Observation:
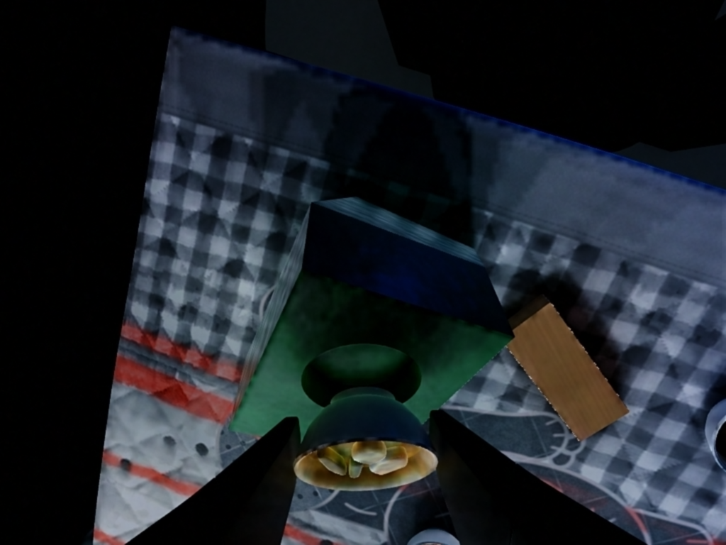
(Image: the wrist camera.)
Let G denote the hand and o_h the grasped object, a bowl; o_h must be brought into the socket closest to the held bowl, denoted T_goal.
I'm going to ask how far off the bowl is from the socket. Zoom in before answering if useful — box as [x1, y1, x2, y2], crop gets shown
[280, 300, 500, 520]
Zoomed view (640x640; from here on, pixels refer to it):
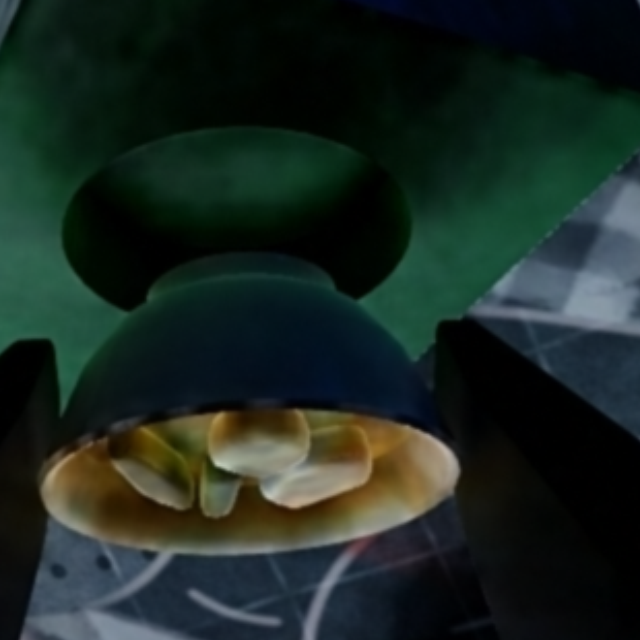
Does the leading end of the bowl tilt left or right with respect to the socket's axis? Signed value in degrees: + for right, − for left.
-0.8
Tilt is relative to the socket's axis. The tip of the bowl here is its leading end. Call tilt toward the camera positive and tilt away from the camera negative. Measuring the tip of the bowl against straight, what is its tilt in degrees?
+5.2°
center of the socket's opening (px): (237, 239)
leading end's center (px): (241, 297)
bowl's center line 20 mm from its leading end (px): (251, 488)
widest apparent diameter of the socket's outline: 351 px
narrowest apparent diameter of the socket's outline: 204 px
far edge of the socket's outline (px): (240, 331)
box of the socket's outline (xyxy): [61, 126, 411, 331]
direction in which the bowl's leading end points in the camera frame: [-0.05, -0.71, 0.70]
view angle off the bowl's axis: 64.0 degrees
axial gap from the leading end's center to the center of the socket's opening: 7 mm
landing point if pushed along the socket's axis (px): (239, 241)
